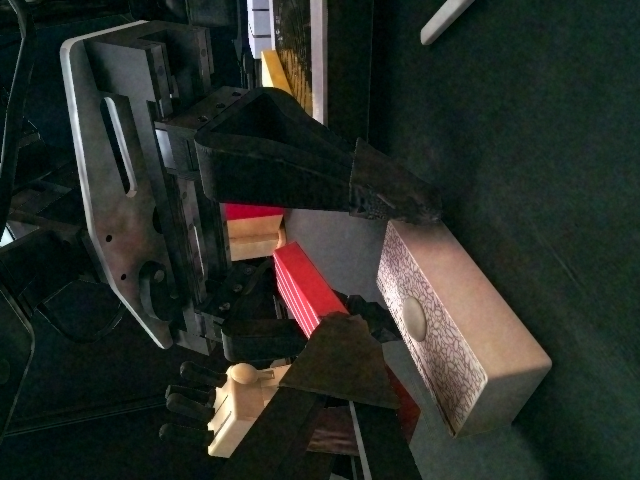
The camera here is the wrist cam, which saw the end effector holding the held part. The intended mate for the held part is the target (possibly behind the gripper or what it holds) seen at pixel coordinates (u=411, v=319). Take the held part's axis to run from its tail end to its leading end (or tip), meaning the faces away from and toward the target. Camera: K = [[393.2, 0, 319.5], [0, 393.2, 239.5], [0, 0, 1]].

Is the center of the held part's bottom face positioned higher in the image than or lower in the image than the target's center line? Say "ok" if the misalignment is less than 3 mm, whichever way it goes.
ok

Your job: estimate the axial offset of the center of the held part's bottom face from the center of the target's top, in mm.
23.0 mm

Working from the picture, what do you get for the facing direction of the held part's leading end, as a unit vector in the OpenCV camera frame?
[0.87, -0.34, 0.35]

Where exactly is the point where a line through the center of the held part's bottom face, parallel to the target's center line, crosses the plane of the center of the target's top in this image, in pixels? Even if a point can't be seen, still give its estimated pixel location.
[407, 319]

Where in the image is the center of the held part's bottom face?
[345, 330]

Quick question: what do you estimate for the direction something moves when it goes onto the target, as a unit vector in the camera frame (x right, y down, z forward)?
[0.97, -0.13, 0.21]

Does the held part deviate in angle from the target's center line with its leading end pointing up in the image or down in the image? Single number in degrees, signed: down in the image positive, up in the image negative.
-15

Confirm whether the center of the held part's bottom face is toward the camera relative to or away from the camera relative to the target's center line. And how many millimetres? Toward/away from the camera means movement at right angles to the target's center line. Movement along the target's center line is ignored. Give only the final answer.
Away, 3.4 mm

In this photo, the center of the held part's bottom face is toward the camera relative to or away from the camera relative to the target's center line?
Away

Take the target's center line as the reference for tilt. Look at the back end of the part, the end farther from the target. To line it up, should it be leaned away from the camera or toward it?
Away

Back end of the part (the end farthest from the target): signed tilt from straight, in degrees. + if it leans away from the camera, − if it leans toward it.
-5°
